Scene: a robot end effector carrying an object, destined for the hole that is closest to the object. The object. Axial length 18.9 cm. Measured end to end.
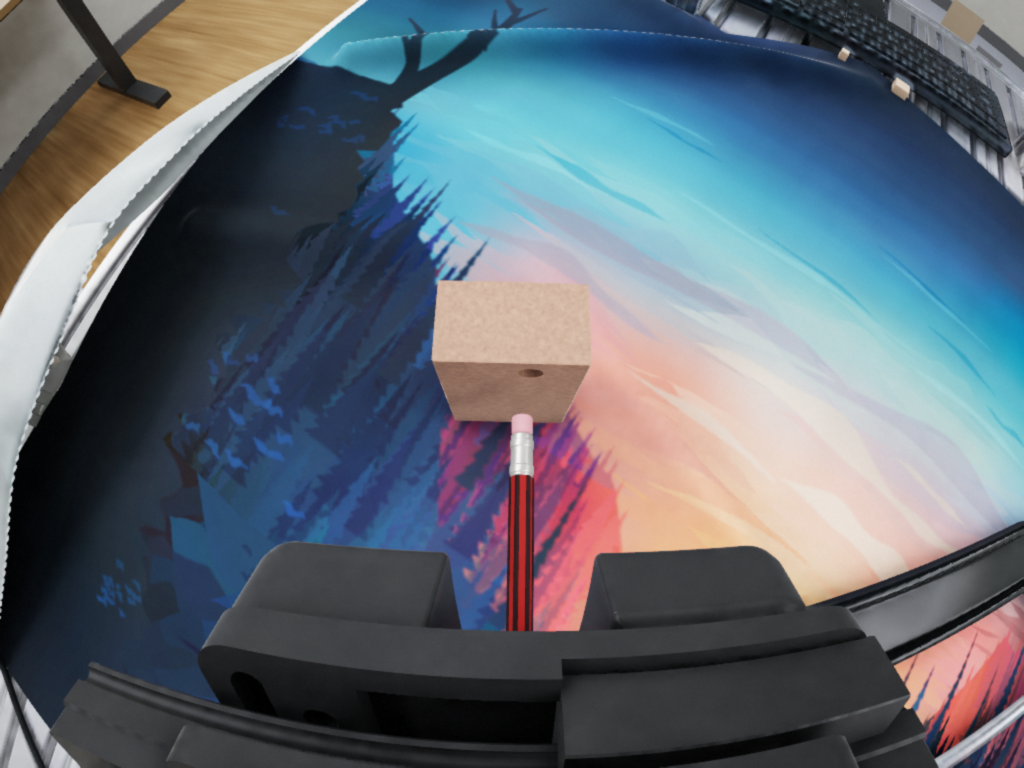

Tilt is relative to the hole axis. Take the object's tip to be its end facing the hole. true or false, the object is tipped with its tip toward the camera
false

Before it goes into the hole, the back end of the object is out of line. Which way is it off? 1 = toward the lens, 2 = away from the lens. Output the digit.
1

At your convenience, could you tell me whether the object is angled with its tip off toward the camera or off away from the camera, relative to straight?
Away

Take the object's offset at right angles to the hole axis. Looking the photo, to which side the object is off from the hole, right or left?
Left

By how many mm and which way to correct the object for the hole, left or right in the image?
2.6 mm right

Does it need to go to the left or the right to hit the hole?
right

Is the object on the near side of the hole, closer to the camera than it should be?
No
